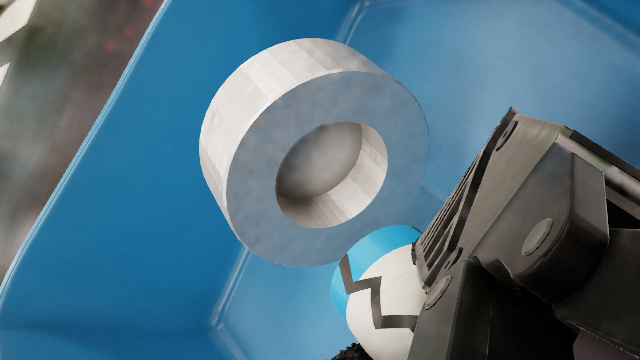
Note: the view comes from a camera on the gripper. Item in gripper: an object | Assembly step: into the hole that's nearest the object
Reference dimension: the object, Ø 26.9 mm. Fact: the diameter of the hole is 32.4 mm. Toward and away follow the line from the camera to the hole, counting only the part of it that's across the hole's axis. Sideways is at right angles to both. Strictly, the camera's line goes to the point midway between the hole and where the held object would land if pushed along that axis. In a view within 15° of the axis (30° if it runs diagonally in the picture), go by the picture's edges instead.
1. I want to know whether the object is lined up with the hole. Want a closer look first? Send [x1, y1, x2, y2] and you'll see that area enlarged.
[230, 50, 540, 360]
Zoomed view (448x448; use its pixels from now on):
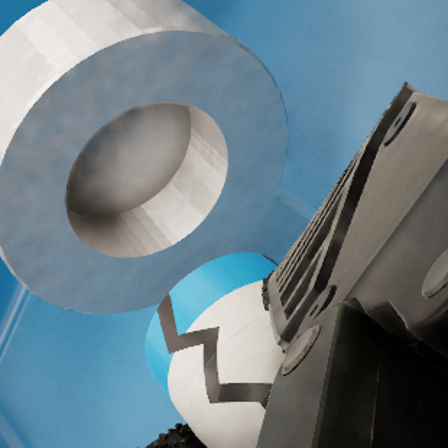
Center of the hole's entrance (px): (149,182)
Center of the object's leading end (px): (219,323)
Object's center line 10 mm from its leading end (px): (252,361)
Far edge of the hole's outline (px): (189,233)
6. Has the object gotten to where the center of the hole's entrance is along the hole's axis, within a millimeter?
No
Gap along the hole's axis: 30.6 mm
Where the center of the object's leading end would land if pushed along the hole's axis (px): (140,224)
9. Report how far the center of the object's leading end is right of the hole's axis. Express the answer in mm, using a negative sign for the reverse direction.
-6.1
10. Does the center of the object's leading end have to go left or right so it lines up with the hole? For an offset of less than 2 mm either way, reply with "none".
Right
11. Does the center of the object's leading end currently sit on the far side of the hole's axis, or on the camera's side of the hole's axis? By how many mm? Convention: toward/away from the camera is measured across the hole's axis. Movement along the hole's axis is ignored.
6.5 mm to the far side
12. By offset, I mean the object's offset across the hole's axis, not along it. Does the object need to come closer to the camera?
Yes.
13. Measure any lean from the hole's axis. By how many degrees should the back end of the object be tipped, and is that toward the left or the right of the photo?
2°, toward the left.
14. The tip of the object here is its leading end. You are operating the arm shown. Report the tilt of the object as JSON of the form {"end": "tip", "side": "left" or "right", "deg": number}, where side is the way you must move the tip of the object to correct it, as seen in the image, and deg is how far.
{"end": "tip", "side": "right", "deg": 2}
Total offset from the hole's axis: 8.9 mm
